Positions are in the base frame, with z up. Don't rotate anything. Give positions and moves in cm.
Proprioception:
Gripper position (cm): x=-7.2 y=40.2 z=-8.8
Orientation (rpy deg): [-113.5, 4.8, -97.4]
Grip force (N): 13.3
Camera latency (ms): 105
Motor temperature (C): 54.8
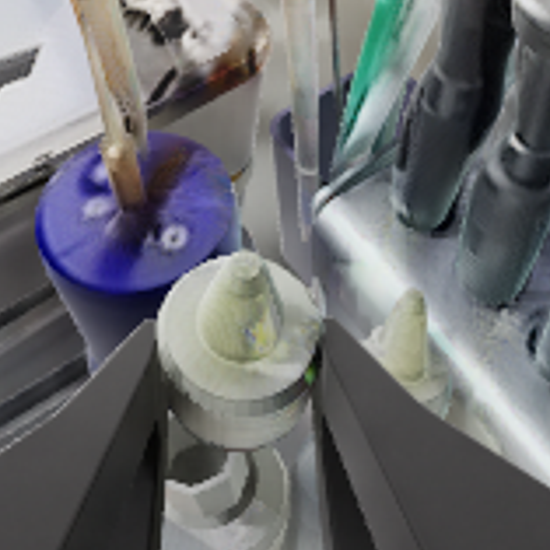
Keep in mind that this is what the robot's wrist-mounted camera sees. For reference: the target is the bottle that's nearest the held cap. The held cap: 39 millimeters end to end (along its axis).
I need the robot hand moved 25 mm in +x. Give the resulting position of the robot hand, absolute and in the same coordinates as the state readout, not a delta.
x=-4.7 y=40.2 z=-8.8
